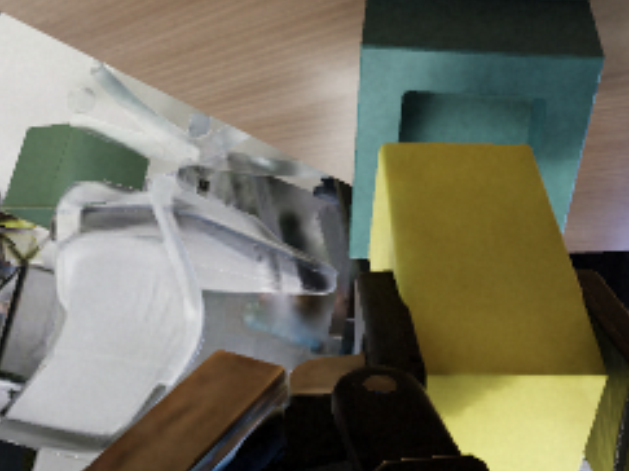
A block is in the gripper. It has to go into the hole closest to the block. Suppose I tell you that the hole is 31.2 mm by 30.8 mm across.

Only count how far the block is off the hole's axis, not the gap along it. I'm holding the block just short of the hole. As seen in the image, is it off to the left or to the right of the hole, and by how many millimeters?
To the left, 5 mm

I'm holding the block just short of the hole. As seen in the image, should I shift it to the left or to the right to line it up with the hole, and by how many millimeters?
To the right, 5 mm

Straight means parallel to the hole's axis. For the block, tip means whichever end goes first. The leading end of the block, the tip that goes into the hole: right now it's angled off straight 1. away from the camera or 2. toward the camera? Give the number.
2

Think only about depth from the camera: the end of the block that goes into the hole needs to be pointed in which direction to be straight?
Away from the camera

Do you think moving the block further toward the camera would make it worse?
Yes

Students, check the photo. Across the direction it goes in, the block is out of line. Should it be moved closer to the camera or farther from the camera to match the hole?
Farther

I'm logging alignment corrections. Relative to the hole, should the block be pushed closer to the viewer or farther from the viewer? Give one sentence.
It should be pushed farther from the viewer.

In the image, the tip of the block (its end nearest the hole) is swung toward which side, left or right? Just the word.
left
